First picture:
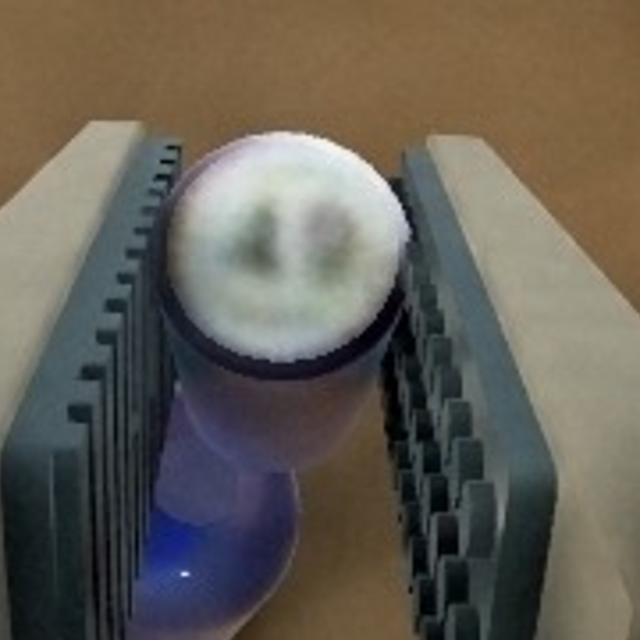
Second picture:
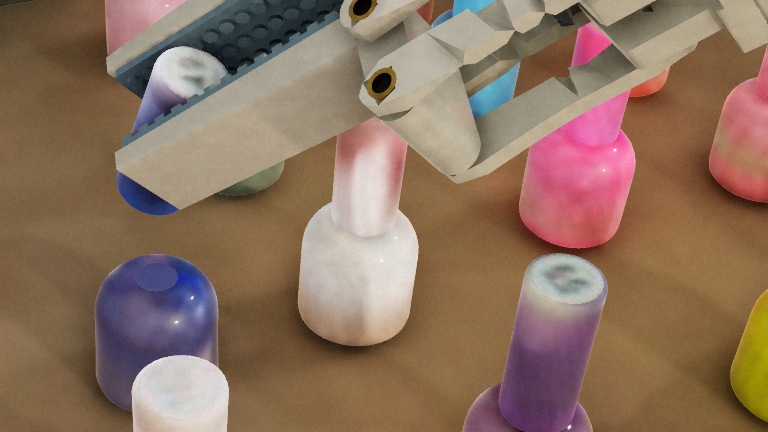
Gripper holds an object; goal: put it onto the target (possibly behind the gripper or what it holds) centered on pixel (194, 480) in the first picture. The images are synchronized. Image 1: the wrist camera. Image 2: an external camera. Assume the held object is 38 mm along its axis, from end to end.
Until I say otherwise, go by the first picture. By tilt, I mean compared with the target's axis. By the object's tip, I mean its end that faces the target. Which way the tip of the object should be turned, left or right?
It should be turned to the left.

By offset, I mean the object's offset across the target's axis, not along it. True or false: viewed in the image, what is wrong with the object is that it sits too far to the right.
True

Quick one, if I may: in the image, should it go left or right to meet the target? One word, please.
left

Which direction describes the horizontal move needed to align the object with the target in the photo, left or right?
Left

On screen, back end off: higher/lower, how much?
Lower, 12°
